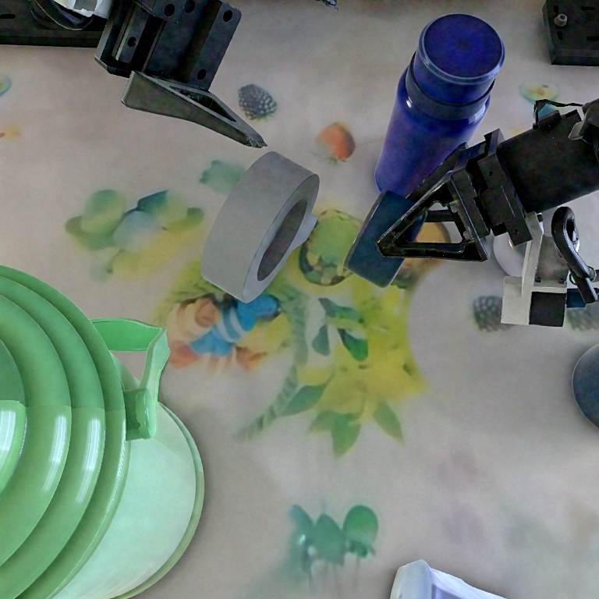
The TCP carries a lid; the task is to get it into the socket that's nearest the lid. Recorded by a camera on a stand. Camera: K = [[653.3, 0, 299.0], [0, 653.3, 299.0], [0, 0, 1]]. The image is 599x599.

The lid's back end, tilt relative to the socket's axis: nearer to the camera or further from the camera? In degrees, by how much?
3° further
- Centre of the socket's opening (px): (282, 240)
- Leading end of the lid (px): (363, 227)
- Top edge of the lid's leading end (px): (384, 187)
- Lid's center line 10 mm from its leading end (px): (374, 233)
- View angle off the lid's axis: 87°
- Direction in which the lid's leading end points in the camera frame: [-0.87, -0.48, 0.09]
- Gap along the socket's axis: 50.5 mm
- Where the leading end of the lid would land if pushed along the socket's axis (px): (308, 196)
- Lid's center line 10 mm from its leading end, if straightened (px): (374, 233)
